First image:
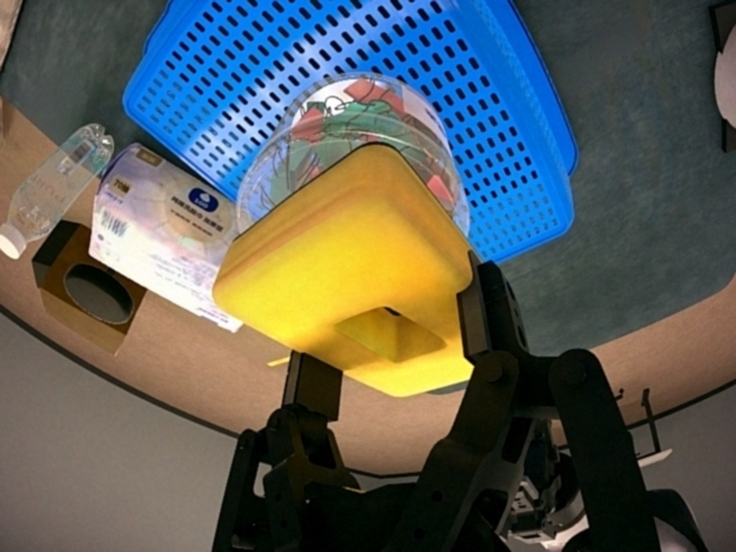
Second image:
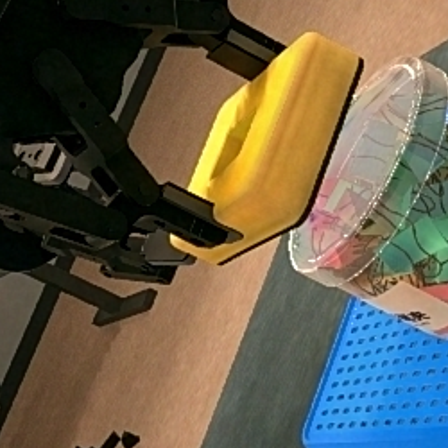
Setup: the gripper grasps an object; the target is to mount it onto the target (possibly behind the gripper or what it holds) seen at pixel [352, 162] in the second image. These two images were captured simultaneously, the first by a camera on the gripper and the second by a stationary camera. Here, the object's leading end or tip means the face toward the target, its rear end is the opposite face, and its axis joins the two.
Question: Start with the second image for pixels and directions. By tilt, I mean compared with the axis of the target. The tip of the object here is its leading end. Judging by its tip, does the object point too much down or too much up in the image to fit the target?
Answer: up
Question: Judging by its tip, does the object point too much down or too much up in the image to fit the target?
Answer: up
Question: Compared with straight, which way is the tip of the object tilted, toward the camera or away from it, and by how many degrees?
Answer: Toward the camera, 3°
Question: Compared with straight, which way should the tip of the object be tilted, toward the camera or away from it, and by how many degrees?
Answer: Away from the camera, 3°
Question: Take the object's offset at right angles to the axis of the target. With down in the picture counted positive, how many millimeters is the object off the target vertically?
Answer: 15 mm
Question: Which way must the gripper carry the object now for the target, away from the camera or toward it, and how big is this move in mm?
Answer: Toward the camera, 12 mm.
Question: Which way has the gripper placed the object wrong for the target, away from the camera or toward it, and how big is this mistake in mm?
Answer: Away from the camera, 12 mm.
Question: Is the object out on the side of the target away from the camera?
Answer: Yes
